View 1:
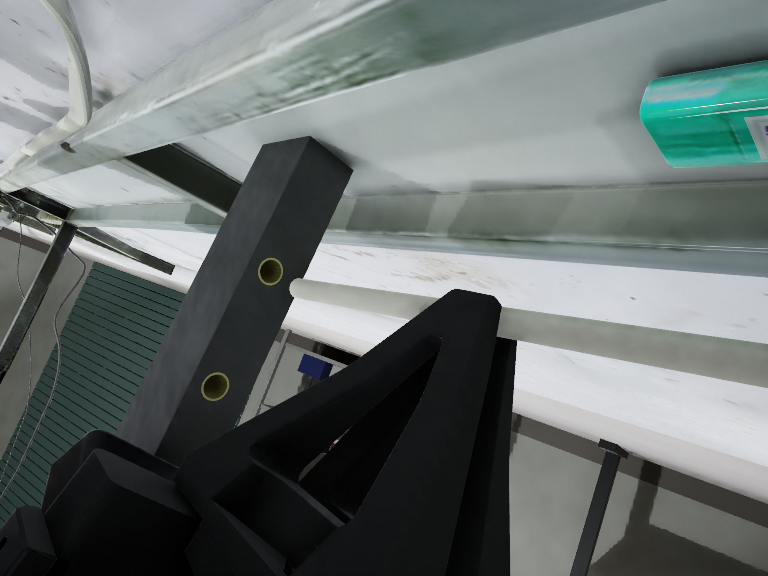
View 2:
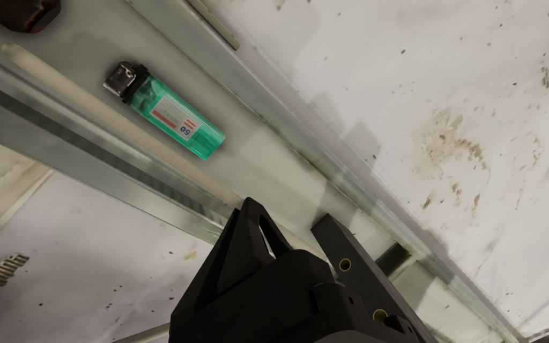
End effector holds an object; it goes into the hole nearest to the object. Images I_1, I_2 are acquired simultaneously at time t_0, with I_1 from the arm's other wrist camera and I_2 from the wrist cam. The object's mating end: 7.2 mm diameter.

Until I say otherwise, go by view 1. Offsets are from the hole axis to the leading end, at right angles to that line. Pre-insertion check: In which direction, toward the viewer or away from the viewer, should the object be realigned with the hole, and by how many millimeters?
Away from the viewer, 5.6 mm
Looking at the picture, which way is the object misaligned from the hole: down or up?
Down
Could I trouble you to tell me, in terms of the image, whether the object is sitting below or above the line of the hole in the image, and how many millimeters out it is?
Below, 4.1 mm
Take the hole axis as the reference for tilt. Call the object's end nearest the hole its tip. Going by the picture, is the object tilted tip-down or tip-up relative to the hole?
tip-down
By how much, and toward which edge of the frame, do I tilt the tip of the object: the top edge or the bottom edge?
1.7° toward the top edge
